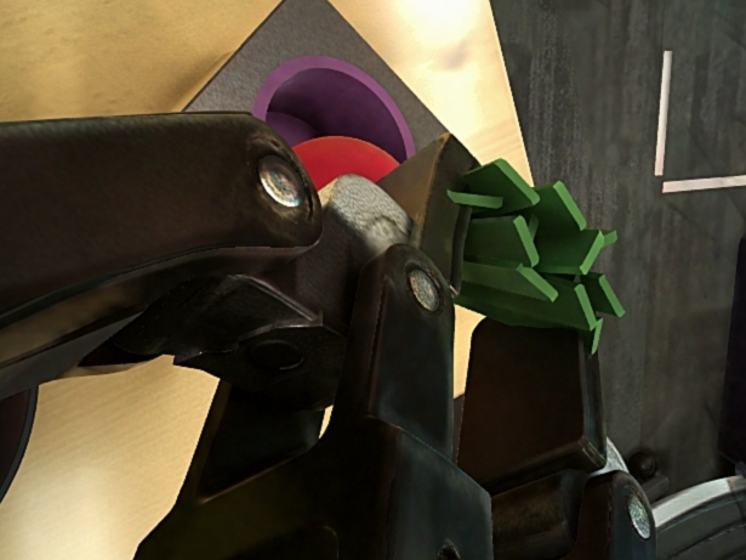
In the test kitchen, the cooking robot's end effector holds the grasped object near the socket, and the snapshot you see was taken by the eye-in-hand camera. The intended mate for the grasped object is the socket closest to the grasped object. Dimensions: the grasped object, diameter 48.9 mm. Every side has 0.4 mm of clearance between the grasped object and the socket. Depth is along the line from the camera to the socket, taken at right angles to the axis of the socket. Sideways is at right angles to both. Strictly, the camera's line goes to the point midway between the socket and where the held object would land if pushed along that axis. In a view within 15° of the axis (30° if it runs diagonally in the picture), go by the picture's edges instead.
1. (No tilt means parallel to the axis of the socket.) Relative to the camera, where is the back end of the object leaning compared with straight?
Toward the camera

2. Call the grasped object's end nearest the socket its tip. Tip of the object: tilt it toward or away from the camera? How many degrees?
Toward, 14°

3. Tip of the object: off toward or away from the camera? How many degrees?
Away, 14°

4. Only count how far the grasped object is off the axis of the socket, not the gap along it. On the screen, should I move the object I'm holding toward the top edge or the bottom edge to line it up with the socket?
top

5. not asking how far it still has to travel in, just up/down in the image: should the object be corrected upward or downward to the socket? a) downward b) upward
b

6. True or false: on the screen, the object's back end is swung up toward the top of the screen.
False

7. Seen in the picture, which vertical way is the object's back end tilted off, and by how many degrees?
Down, 9°

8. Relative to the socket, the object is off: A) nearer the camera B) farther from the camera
A
